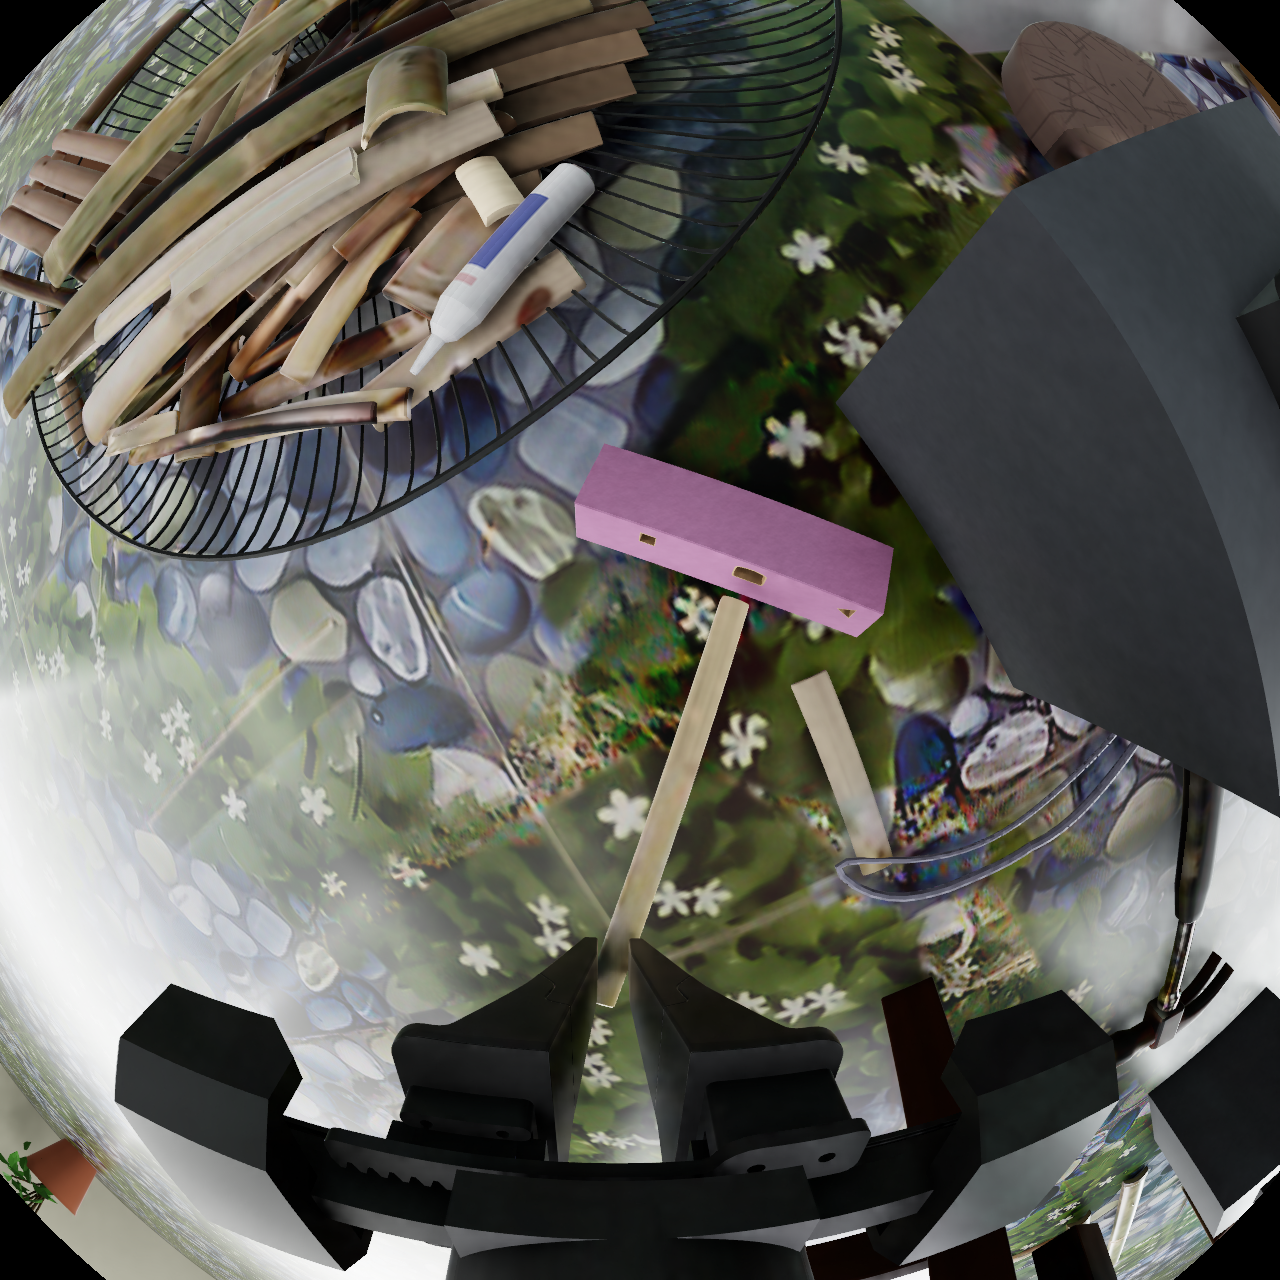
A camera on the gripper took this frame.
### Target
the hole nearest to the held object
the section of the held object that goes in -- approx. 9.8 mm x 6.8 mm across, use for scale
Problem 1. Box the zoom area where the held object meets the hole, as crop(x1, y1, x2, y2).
crop(640, 530, 810, 700)
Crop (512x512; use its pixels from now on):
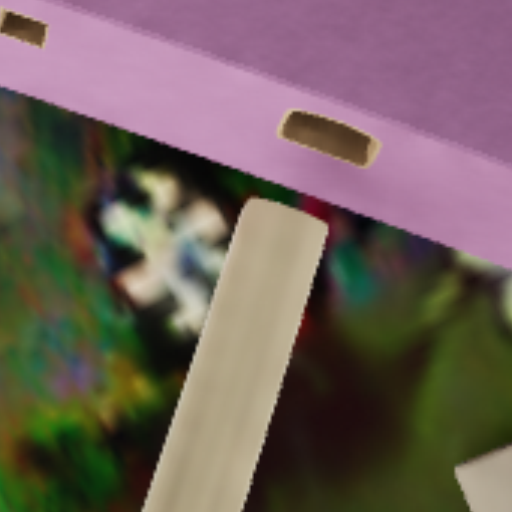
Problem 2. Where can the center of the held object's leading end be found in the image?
(286, 214)
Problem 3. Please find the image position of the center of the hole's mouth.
(329, 136)
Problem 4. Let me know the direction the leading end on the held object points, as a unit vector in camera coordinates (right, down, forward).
[0.33, -0.88, 0.35]
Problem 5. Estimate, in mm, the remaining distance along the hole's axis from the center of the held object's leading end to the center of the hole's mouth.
7.9 mm
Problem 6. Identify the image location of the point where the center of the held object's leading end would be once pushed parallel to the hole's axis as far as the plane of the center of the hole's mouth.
(304, 156)
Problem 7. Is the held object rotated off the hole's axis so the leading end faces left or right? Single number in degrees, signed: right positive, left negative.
0
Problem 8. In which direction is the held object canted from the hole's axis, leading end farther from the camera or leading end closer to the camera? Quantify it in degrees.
0 degrees
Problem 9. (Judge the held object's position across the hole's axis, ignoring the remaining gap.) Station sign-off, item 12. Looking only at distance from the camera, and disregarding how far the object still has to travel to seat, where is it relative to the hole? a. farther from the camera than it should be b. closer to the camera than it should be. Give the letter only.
a
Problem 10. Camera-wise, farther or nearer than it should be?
Farther
